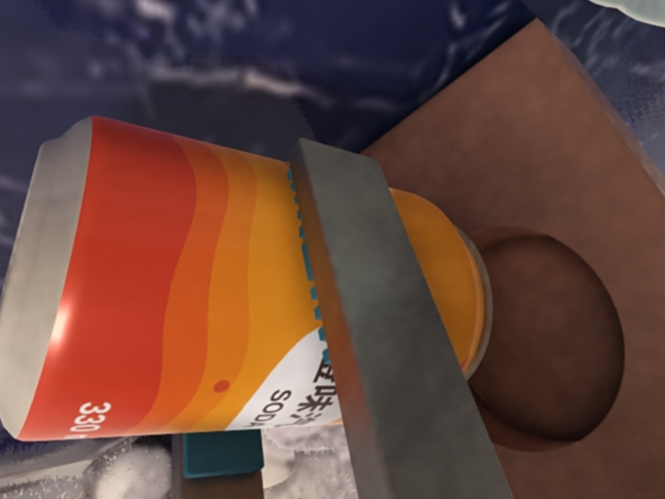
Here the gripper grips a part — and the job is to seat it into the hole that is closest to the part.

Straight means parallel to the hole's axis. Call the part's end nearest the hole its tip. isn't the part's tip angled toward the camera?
yes

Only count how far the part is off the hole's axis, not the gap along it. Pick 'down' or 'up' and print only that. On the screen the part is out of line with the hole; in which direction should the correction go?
down

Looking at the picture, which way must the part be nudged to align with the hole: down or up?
Down

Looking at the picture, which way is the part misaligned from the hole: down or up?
Up

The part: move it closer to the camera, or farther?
Closer

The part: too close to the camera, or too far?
Too far
